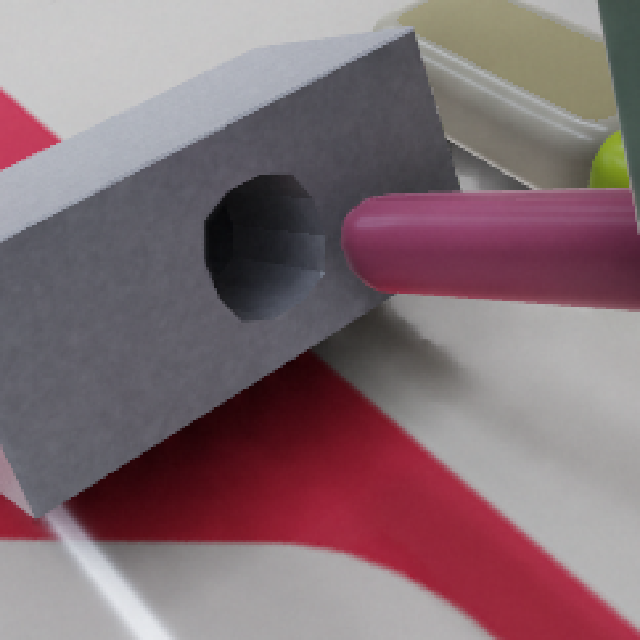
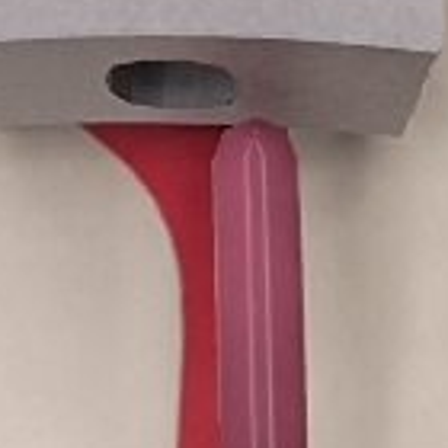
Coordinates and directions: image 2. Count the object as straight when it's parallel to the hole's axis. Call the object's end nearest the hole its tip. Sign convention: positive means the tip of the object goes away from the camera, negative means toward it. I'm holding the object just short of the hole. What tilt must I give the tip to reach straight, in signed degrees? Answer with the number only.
-2

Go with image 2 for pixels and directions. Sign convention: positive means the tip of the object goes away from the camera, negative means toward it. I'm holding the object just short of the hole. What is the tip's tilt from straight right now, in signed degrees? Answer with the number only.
2

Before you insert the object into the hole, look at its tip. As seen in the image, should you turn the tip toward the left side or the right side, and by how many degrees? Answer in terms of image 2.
The right side, 5 degrees

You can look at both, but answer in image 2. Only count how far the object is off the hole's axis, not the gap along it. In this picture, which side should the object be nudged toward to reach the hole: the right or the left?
It should be nudged toward the left.

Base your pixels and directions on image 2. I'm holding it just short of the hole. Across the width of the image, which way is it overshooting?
To the right.

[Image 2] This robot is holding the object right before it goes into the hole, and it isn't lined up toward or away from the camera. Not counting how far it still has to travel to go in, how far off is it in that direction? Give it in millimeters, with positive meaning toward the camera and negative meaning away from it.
-2.7 mm

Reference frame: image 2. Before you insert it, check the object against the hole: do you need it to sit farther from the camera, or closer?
Closer
